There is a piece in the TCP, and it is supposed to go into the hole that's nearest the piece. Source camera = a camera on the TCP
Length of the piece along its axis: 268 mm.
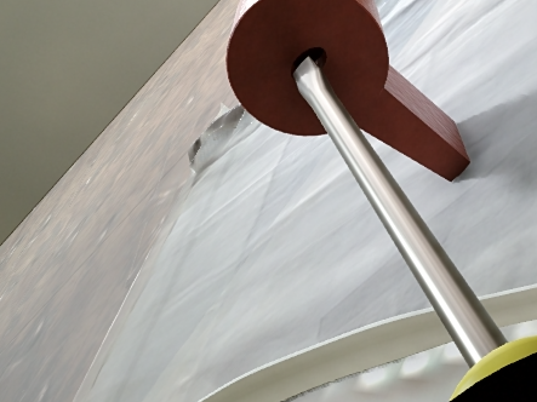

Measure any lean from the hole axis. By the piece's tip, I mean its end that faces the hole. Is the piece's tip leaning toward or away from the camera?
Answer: It's leaning away from the camera.
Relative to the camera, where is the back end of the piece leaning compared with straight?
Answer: Toward the camera
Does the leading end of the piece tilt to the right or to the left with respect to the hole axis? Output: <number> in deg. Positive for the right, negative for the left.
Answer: -12
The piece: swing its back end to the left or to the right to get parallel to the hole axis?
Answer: Left
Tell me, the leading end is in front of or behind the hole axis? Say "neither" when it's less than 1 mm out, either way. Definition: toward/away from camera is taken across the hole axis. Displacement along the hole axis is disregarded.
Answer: neither
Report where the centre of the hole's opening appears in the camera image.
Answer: [308, 64]
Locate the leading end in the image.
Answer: [301, 65]
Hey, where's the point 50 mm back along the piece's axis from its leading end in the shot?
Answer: [342, 129]
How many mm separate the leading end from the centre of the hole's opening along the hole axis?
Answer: 1.7 mm
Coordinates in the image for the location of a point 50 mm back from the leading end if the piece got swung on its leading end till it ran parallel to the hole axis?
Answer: [300, 136]
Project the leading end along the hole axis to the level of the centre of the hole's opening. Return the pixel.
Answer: [301, 64]
